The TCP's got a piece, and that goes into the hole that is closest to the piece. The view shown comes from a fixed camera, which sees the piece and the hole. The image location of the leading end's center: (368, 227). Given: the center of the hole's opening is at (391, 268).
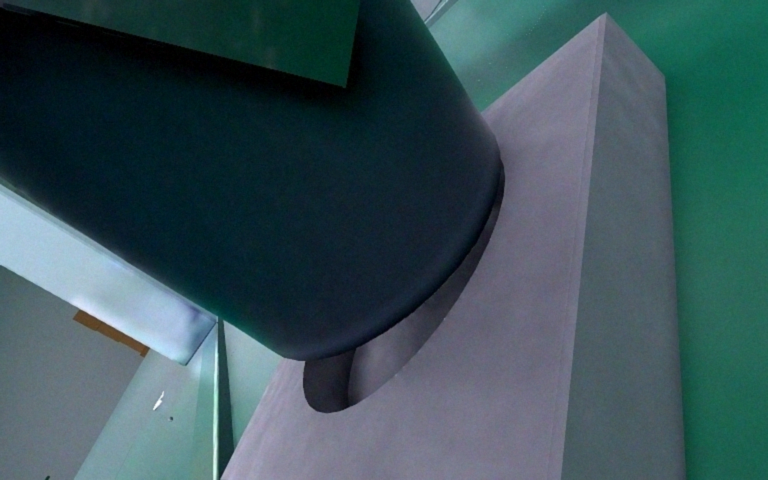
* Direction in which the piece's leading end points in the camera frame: [0.61, 0.60, 0.52]
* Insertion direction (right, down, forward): [0.78, 0.56, 0.29]

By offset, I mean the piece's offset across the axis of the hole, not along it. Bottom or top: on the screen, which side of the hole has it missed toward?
top

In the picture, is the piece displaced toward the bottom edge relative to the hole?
No

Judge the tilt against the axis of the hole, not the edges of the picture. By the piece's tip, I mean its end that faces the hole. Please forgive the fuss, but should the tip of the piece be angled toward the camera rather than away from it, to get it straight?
Yes

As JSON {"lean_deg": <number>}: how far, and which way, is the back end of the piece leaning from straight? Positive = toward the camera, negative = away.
{"lean_deg": 15}
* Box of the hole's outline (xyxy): [303, 147, 504, 413]
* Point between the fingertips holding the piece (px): (263, 52)
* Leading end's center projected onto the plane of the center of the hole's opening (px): (400, 250)
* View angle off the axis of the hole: 71°
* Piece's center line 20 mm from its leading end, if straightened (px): (297, 175)

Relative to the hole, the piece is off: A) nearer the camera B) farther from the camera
B

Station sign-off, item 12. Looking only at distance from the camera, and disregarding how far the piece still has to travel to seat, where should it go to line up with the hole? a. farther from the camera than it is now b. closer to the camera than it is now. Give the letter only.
b
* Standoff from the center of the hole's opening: 10 mm

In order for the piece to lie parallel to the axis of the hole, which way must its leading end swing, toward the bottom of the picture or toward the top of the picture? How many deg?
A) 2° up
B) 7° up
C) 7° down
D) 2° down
B
